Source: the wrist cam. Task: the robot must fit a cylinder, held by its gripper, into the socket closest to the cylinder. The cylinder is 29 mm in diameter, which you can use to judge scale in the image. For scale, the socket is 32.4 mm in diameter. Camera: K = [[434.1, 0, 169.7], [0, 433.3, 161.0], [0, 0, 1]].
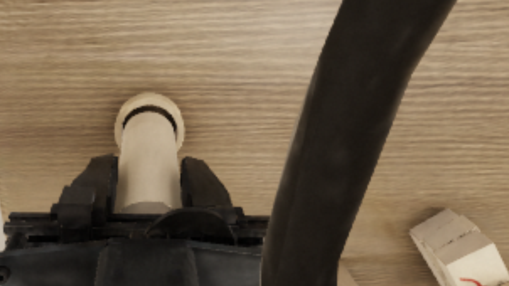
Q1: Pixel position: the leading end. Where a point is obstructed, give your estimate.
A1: (148, 135)

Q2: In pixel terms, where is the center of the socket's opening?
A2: (149, 132)

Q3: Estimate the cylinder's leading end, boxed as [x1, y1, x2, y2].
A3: [123, 111, 174, 157]

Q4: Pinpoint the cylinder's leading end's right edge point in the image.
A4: (174, 136)

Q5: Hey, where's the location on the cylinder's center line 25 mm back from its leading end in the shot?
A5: (148, 155)

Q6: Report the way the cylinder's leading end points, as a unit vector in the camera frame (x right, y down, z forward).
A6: [-0.04, -0.47, 0.88]

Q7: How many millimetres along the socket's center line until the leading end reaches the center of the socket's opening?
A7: Can't tell exactly from this far: roughly 0 to 14 mm. A closer look would settle it.

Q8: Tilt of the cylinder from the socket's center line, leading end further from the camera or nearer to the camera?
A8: nearer

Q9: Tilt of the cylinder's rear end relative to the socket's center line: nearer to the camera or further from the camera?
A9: further

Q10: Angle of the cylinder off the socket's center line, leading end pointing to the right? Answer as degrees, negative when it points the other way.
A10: -0.6

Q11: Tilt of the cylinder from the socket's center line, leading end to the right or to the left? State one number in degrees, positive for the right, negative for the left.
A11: -0.6
